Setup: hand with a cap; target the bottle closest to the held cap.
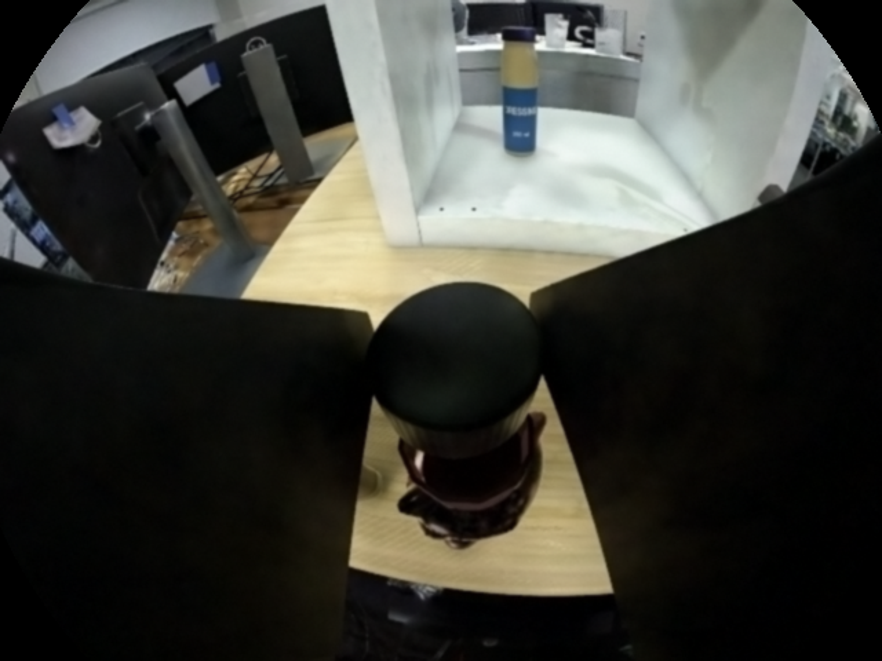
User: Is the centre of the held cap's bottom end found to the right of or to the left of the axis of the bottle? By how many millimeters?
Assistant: 0.2 mm left
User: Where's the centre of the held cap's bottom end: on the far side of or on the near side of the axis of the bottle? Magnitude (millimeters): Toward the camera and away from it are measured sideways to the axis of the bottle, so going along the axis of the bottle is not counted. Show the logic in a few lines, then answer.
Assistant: Lower end at [457, 384], bottle at [465, 435]
Gap along the axis ≈ 3.2 mm
Pushed straight on, it lands at [458, 390]
Its miss has a component of 46.3 px to the far side
Scale that way ≈ 3.65 px/mm
Offset = 46.3 / 3.65 = 12.7 mm
Final answer: 12.7 mm to the far side
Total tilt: 1°
